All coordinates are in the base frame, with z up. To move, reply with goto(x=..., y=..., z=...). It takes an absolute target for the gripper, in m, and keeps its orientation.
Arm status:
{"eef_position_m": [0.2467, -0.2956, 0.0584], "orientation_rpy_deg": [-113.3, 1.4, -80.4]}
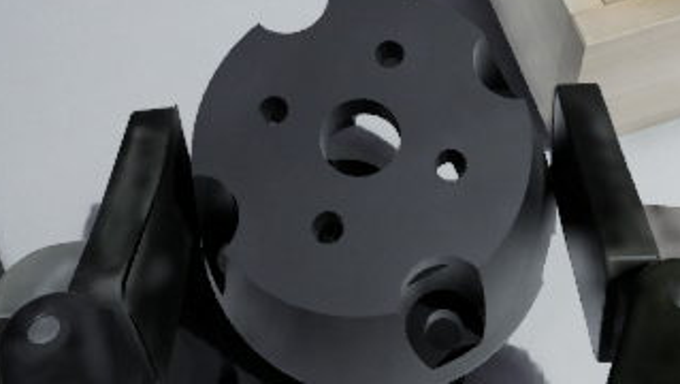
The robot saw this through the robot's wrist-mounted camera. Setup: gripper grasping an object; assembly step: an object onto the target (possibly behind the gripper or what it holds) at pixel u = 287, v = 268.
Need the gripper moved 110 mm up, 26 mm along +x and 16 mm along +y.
goto(x=0.2727, y=-0.2796, z=0.1684)
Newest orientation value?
[-113.3, 1.4, -80.4]
